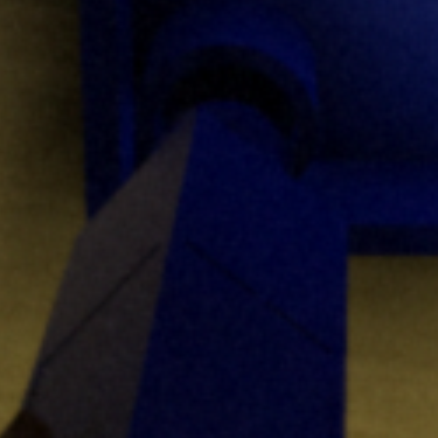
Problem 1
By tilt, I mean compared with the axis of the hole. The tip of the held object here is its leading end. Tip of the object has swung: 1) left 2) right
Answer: 2
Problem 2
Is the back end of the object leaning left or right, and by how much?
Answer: Left, 2.2°
